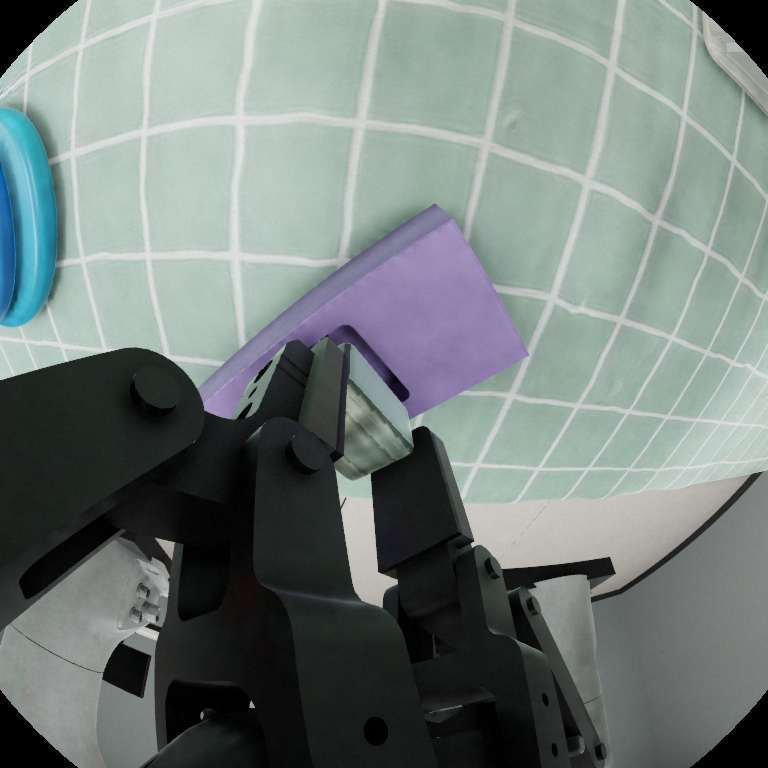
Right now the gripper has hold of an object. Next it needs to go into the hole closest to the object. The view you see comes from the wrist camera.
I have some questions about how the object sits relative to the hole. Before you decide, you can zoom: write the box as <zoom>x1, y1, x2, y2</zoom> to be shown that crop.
<zoom>220, 250, 460, 490</zoom>
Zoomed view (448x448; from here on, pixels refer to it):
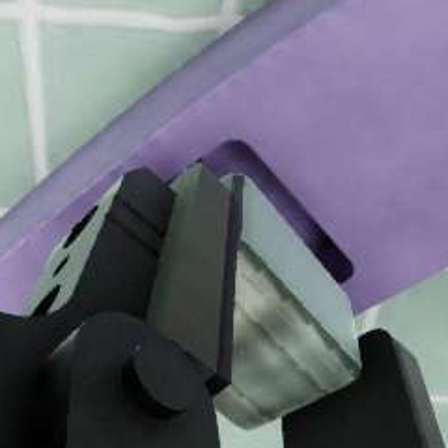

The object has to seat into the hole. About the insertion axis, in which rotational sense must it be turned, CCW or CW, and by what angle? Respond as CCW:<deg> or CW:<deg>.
CCW:2.2

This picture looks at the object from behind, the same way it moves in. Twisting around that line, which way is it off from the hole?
Clockwise.

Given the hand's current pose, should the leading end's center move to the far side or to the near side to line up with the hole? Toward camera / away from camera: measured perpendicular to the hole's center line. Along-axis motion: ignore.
Near side

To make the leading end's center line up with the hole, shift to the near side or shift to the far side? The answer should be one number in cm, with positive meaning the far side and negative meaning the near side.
-0.20

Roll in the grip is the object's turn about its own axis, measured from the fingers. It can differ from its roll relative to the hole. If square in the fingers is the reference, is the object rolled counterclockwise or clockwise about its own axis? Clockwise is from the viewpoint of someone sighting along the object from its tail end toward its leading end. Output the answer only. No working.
Clockwise

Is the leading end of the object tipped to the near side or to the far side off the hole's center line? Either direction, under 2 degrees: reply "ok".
Far side

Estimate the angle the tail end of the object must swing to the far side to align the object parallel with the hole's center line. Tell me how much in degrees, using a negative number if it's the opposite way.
+3.3

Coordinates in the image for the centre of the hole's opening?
(244, 244)

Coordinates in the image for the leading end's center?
(242, 269)

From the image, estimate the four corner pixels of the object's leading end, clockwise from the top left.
(126, 238), (240, 161), (352, 297), (245, 355)

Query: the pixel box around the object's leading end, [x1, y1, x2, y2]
[126, 161, 352, 355]

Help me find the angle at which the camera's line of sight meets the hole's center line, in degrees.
37.4

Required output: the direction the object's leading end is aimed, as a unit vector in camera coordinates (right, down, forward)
[-0.06, -0.57, 0.82]

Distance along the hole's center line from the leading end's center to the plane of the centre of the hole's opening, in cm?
0.40 cm

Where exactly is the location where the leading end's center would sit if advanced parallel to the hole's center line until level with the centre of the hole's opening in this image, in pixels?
(244, 253)

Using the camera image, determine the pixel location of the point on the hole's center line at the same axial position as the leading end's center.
(242, 259)
